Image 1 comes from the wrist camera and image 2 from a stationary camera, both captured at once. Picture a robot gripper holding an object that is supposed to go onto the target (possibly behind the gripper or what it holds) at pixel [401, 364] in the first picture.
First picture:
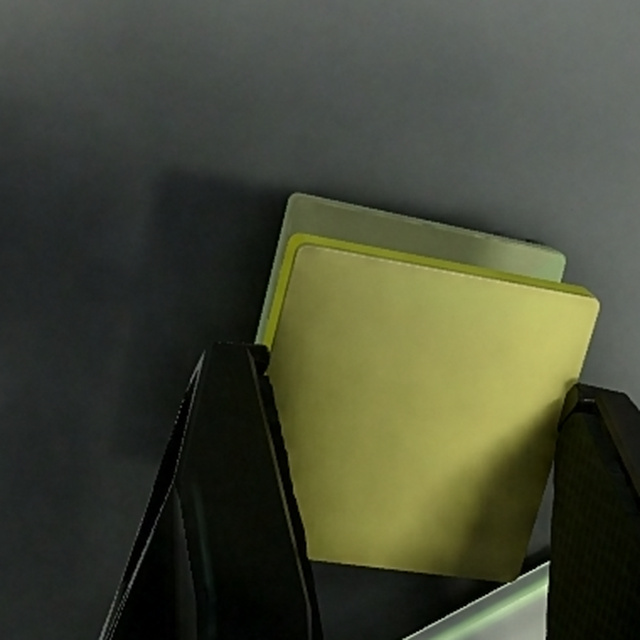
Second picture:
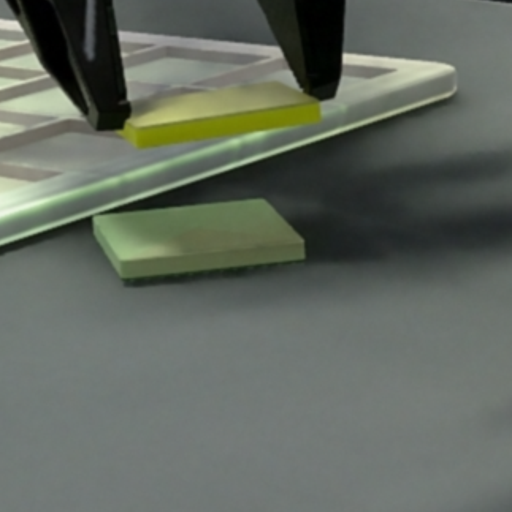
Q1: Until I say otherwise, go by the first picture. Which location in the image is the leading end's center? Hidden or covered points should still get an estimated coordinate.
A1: (404,409)
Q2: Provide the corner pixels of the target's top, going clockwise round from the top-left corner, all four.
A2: (294,194), (569,253), (498,520), (228,477)
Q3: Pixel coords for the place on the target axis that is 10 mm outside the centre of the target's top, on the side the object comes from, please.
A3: (428,393)
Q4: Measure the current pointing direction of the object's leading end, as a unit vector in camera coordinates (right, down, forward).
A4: [-0.30, -0.33, 0.89]
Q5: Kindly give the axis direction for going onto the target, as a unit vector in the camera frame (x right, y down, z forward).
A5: [-0.28, -0.25, 0.93]
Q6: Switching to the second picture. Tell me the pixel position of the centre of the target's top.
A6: (195,227)
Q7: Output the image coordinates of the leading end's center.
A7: (212,124)
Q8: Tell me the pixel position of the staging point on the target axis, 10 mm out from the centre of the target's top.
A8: (191,161)
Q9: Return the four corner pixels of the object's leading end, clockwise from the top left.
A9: (107,126), (280,101), (323,122), (138,149)
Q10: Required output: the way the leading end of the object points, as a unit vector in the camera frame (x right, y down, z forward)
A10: [0.12, 0.98, 0.17]
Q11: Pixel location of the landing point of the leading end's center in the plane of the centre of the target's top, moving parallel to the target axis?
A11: (217,224)
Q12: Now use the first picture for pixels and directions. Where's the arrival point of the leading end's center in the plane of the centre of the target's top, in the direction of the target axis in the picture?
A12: (364,363)
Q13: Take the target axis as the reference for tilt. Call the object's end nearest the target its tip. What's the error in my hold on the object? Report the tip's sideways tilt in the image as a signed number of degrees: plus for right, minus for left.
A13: -2°
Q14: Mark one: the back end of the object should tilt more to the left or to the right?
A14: left
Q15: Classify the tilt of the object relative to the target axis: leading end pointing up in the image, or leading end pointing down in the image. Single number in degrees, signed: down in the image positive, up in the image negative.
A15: -5
